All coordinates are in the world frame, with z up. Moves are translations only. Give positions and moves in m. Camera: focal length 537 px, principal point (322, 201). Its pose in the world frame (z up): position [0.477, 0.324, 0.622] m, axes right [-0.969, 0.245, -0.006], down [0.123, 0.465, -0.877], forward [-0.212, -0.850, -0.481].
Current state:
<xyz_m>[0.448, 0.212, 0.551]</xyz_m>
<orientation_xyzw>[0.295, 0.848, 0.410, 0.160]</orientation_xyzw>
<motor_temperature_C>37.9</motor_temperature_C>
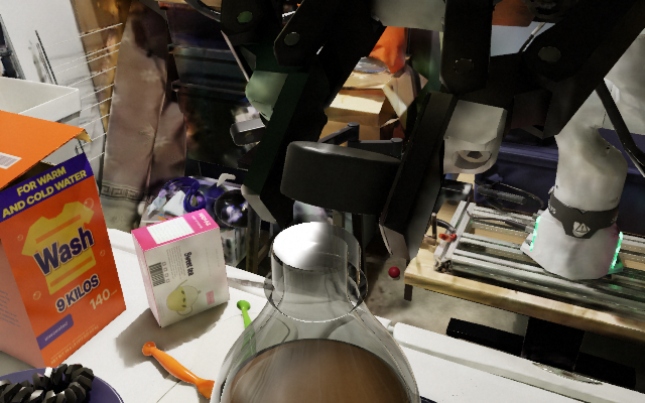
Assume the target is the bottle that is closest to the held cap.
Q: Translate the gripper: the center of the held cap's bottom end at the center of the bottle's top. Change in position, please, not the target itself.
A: [0.006, -0.002, -0.014]

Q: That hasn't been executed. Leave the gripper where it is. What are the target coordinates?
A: [0.448, 0.212, 0.551]
